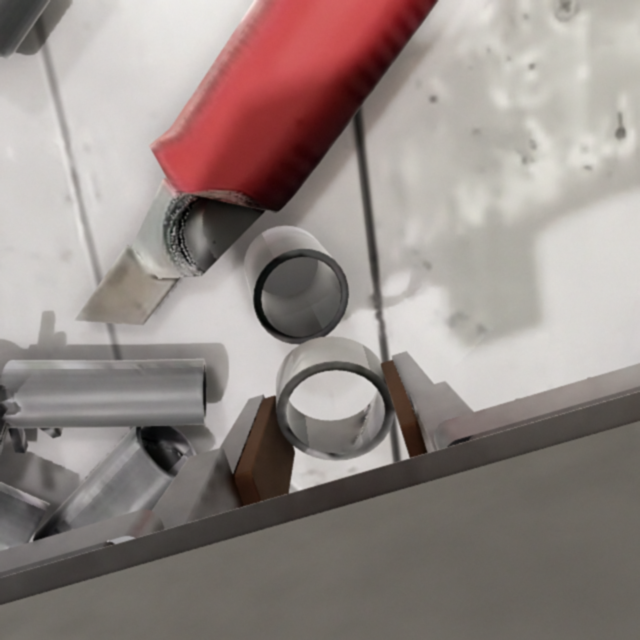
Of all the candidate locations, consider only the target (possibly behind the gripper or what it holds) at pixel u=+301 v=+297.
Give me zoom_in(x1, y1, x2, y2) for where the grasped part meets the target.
zoom_in(160, 180, 490, 510)
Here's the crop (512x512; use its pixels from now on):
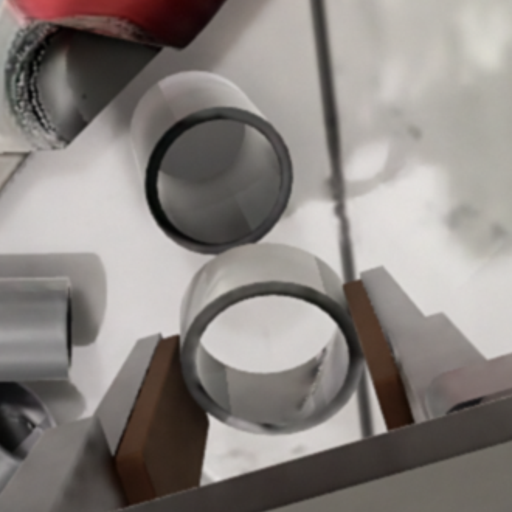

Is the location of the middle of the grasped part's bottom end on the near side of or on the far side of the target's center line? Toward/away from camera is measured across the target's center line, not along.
Far side

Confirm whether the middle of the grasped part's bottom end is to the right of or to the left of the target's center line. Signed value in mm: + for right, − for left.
+0.3

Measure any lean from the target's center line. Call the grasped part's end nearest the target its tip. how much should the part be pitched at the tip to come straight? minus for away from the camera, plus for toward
-3°

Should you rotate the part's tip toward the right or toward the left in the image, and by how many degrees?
Toward the left, 4°

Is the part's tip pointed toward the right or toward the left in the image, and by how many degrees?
Toward the right, 4°
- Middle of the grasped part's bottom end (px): x=265, y=314
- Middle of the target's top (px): x=219, y=182
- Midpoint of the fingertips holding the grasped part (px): x=275, y=353
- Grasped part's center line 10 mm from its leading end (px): x=270, y=343
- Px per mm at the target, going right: 6.0
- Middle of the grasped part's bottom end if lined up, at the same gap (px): x=228, y=208
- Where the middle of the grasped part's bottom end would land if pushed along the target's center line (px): x=253, y=278
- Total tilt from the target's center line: 5 deg
